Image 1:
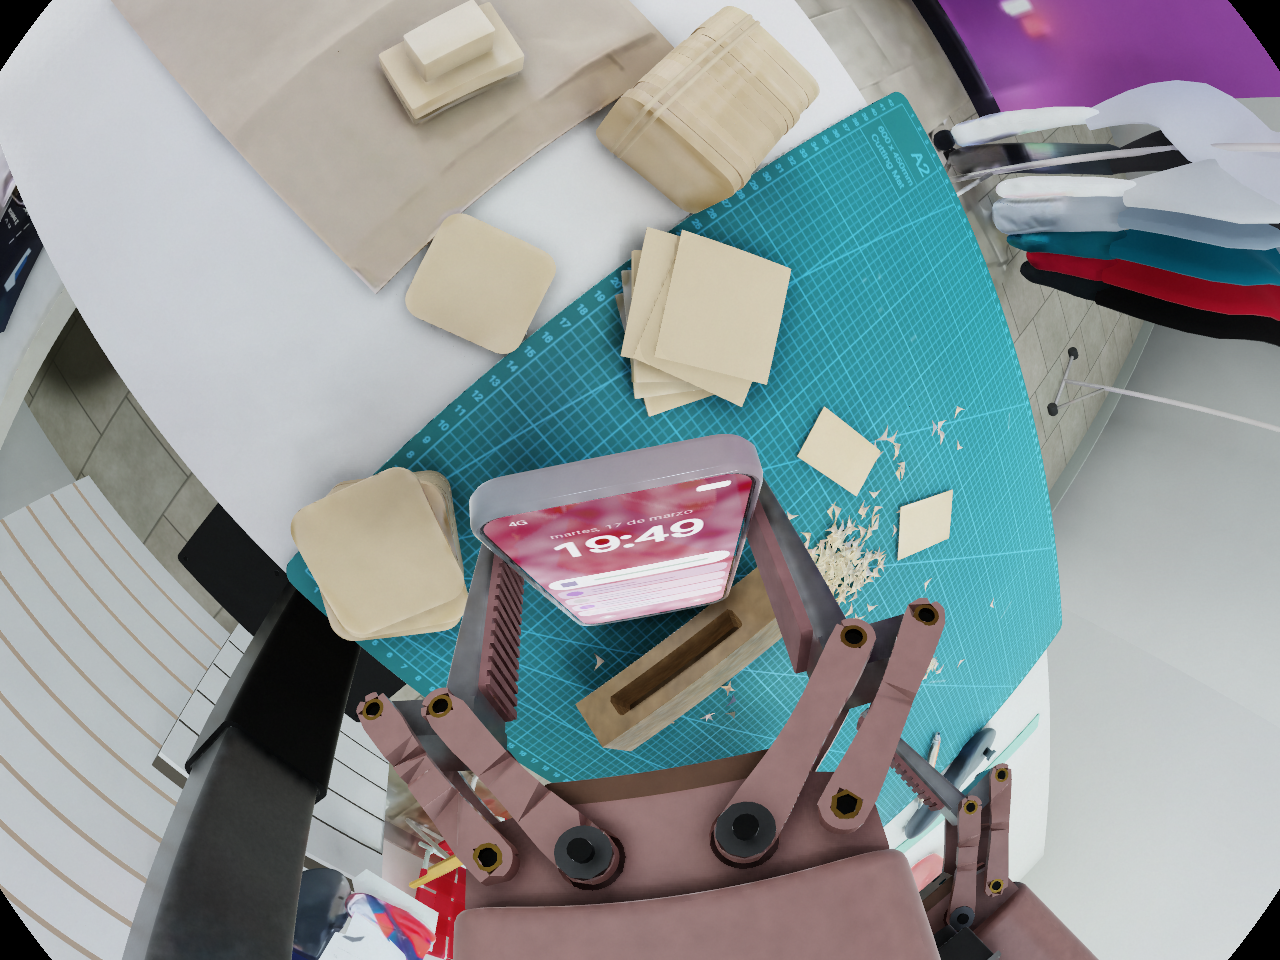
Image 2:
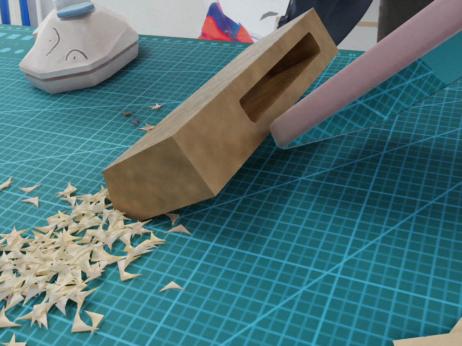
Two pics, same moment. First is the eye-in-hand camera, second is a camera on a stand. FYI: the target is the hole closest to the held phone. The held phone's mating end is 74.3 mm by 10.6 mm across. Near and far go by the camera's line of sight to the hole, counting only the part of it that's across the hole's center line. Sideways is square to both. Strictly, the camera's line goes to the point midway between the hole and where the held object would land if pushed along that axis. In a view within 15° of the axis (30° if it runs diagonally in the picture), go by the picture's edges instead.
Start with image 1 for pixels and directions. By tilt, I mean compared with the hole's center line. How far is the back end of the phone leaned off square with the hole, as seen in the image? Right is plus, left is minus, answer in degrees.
10°
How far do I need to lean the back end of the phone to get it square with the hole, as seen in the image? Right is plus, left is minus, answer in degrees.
-10°
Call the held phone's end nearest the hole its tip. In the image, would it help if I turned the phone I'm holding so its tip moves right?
Yes
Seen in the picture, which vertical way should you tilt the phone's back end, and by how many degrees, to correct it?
Up, 7°
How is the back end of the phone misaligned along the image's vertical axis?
Tilted down
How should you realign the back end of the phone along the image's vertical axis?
Tilt it up
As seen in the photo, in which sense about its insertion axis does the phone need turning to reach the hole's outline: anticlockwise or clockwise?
anticlockwise
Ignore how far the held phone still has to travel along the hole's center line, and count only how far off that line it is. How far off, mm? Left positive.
9.6 mm
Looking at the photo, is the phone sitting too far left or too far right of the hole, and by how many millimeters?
Too far left, 9.6 mm
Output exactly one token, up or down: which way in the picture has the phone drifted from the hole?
up
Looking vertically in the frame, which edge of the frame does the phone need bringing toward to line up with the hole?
The bottom edge
